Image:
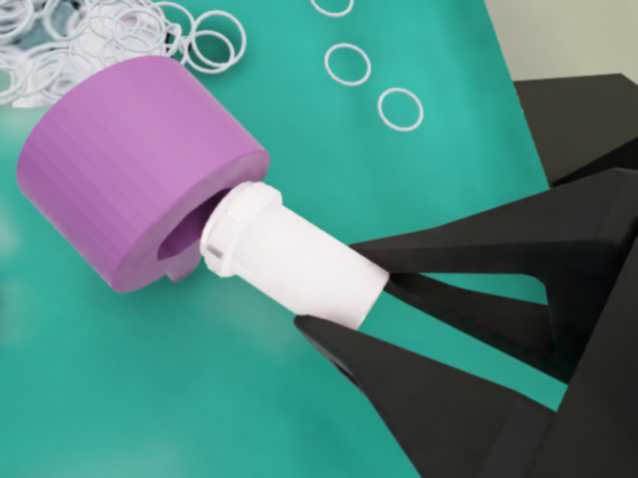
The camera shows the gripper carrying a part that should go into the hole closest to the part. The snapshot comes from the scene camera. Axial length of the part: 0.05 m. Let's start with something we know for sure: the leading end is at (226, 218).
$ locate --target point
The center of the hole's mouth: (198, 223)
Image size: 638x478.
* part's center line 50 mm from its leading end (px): (366, 309)
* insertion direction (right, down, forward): [-0.70, -0.72, 0.04]
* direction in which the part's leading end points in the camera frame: [-0.83, -0.53, 0.14]
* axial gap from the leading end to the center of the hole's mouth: 4 mm
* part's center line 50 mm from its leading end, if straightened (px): (341, 337)
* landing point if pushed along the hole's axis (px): (217, 208)
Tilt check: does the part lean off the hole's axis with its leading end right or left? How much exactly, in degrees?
left, 12.2°
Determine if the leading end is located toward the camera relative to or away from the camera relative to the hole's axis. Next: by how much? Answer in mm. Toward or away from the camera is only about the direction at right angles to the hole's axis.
away, 2 mm
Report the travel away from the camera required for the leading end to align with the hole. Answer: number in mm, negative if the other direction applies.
-2
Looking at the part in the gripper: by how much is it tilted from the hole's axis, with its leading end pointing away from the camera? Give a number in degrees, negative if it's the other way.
7.9
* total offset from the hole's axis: 7 mm
